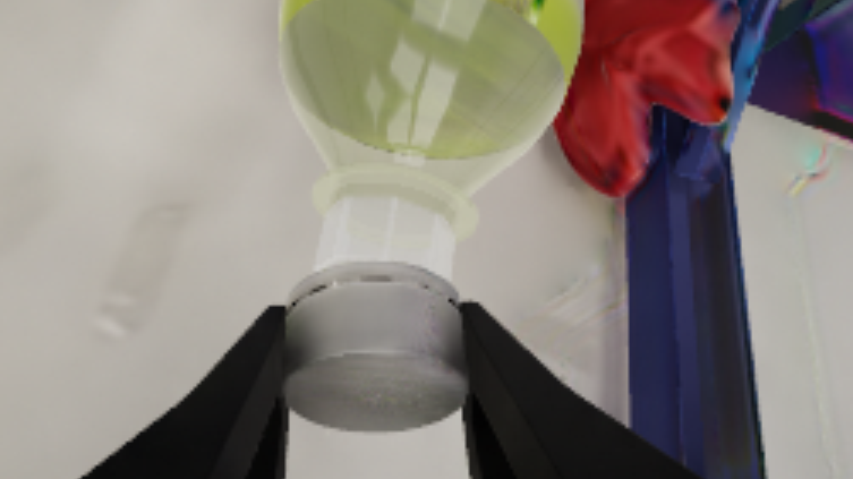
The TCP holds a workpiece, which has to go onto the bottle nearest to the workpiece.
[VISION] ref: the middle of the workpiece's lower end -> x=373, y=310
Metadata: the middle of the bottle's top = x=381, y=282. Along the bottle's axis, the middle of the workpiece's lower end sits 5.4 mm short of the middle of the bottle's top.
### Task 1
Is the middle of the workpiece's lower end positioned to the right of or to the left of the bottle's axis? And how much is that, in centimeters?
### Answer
left, 0.04 cm
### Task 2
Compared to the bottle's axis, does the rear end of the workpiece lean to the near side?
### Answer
yes
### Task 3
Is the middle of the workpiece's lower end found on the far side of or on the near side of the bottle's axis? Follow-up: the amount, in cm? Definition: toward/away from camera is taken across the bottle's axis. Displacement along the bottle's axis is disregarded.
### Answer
0.00 cm
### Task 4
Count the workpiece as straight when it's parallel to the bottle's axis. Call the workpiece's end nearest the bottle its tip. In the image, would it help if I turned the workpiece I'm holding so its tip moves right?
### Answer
Yes
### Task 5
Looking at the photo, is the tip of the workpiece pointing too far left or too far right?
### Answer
It's pointing too far left.
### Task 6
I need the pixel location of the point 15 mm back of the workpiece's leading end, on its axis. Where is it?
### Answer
x=374, y=393
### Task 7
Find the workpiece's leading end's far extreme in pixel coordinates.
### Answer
x=370, y=352
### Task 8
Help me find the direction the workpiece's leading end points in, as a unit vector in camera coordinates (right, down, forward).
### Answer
[0.00, -0.71, 0.70]
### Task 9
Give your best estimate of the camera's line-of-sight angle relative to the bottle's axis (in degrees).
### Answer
71°
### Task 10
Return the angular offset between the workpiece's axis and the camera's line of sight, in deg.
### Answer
59°
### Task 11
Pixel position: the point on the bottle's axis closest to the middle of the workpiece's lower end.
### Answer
x=376, y=311
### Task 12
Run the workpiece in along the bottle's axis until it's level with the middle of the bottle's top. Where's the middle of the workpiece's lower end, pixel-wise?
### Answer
x=378, y=281
